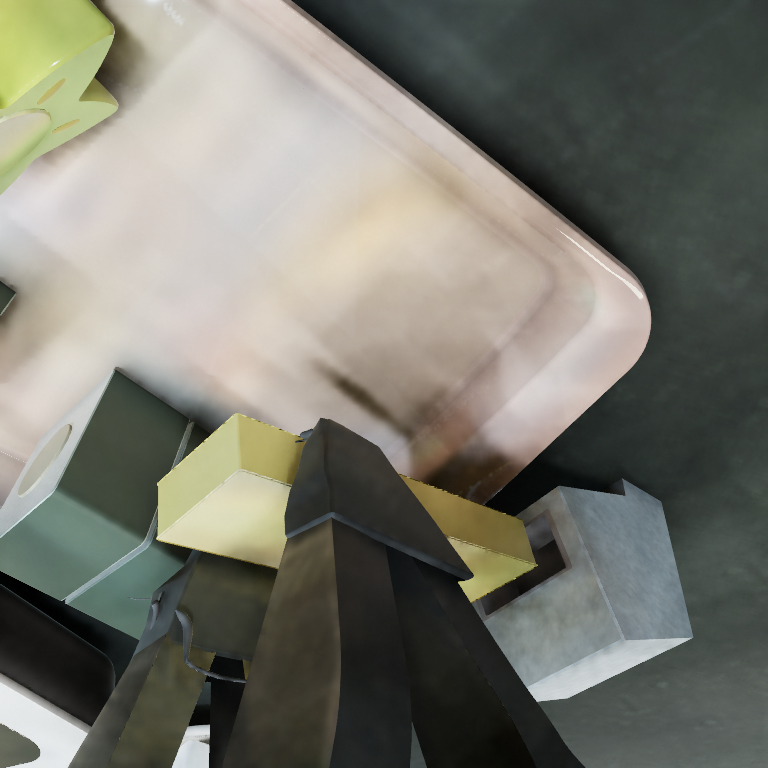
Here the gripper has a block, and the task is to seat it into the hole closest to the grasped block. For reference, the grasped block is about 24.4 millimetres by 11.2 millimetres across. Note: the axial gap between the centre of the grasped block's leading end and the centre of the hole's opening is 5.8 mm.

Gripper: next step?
Swing the block's rear end 9 deg toward the bottom of the picture and 3 deg further from the camera, pivoting on its leading end. Shift the block 2.2 mm nearer to the camera. Then slide it straight in.
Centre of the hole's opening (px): (514, 566)
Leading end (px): (489, 566)
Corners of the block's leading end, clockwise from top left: (445, 567), (524, 519), (539, 566), (456, 612)
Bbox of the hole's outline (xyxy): [469, 514, 566, 616]
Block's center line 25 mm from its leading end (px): (412, 543)
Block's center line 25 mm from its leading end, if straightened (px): (405, 562)
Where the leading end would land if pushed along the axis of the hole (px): (507, 567)
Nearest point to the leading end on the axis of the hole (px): (497, 565)
